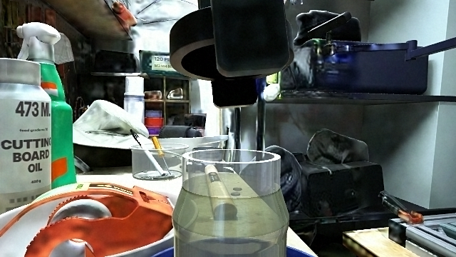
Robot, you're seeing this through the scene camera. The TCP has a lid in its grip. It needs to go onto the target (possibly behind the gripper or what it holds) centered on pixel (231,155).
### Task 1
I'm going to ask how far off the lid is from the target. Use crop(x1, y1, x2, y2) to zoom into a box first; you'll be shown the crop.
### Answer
crop(100, 10, 330, 240)
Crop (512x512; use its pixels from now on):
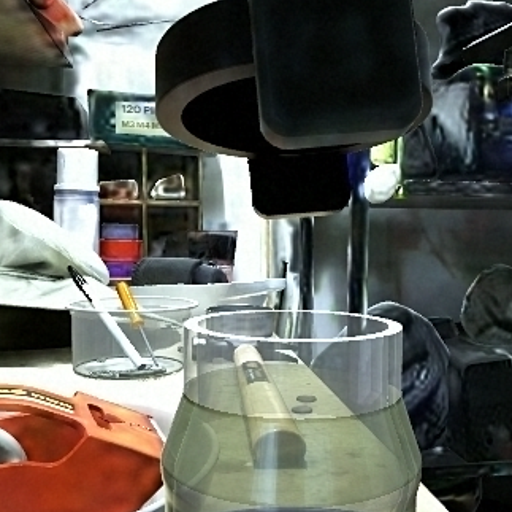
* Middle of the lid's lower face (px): (293, 120)
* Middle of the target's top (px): (293, 322)
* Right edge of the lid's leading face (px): (429, 115)
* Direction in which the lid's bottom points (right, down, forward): [0.03, 0.99, -0.12]
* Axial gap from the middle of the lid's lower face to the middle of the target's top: 37.3 mm
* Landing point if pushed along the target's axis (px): (290, 323)
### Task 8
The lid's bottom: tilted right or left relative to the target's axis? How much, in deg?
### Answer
2.8 deg right
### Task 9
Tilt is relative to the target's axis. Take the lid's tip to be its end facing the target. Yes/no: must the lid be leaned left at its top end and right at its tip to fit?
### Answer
no
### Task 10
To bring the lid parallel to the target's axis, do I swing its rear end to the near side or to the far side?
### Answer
Near side
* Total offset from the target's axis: 0.4 mm
